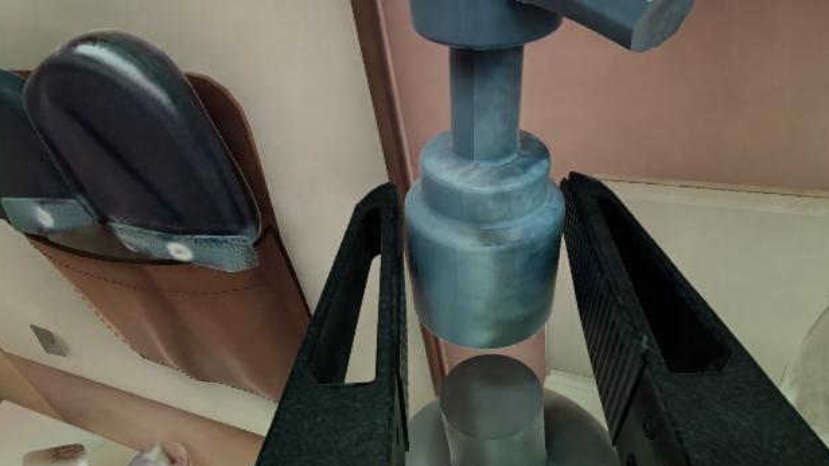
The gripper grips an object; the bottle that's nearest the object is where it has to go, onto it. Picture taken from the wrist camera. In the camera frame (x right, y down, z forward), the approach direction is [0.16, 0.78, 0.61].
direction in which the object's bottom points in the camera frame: [0.06, 0.78, 0.62]

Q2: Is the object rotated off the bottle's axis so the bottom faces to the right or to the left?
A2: left
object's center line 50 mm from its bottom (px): (485, 71)
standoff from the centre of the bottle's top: 23.5 mm
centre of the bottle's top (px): (490, 394)
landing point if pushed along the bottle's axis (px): (490, 368)

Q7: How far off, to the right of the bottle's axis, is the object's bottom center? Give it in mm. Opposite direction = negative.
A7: 0.8

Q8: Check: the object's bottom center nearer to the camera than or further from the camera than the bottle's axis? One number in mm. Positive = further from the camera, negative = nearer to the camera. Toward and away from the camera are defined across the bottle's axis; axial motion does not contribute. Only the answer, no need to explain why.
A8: 7.2

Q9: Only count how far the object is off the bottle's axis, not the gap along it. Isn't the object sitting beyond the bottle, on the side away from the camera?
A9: Yes
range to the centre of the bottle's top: 13.5 cm
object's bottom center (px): (482, 298)
